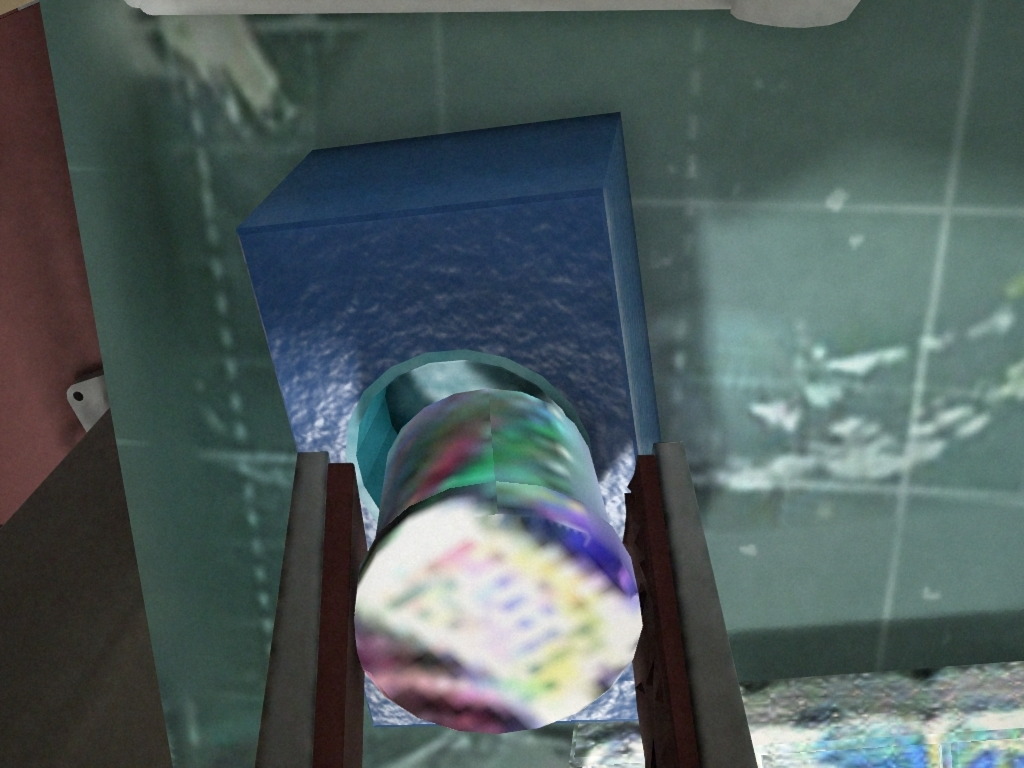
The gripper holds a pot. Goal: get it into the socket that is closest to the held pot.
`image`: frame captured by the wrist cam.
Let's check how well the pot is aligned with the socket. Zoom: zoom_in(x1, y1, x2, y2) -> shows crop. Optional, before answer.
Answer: zoom_in(220, 218, 770, 768)
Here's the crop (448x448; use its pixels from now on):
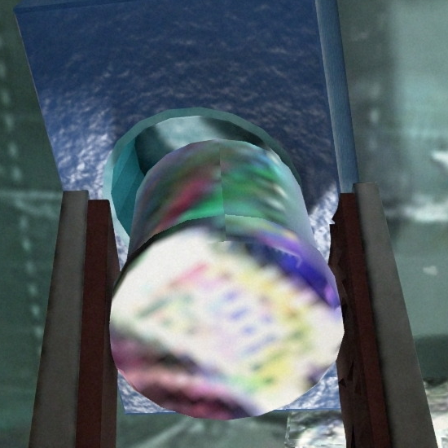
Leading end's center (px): [219, 211]
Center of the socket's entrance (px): [202, 199]
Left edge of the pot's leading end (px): [135, 194]
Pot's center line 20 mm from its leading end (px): [223, 289]
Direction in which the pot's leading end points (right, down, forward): [-0.05, -0.51, 0.86]
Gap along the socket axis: 3.8 mm
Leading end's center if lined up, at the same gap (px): [198, 211]
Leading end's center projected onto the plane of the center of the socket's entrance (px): [222, 199]

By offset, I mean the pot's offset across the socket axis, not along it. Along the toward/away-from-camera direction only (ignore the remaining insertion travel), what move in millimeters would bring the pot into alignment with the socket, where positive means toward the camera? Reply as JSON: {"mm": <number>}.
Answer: {"mm": -1.3}

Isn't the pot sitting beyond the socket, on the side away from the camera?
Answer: No

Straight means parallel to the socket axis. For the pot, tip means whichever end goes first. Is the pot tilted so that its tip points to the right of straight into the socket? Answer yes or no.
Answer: no

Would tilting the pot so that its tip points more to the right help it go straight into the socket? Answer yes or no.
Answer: yes

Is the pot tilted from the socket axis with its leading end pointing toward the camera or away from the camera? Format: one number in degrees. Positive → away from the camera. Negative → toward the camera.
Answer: 0

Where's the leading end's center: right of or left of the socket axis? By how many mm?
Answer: 3.2 mm right
